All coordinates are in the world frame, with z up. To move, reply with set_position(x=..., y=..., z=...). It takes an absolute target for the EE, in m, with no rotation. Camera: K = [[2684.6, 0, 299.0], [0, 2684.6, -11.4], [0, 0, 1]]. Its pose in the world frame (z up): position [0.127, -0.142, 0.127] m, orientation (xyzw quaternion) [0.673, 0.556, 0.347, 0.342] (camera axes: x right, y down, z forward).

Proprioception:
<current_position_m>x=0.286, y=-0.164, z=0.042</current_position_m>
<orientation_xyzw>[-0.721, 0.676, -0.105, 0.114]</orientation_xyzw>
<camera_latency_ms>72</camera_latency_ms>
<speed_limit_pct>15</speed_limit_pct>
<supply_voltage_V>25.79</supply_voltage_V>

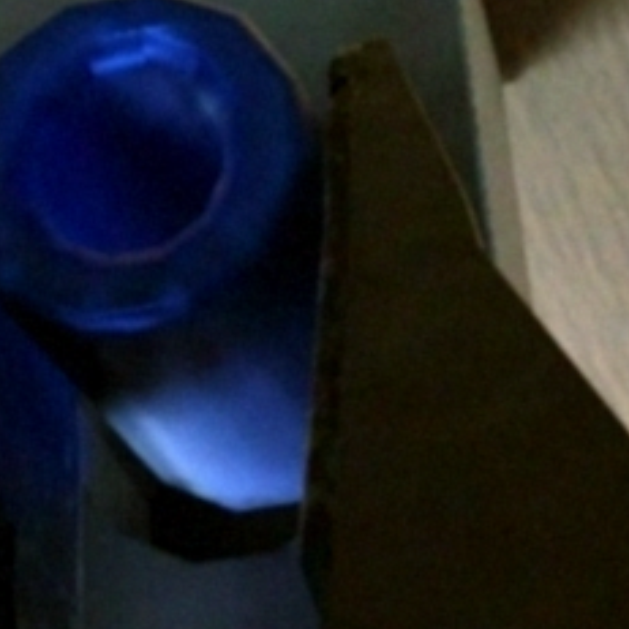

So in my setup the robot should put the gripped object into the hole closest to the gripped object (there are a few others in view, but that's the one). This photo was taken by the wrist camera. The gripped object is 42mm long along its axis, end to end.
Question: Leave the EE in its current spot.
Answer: set_position(x=0.286, y=-0.164, z=0.042)
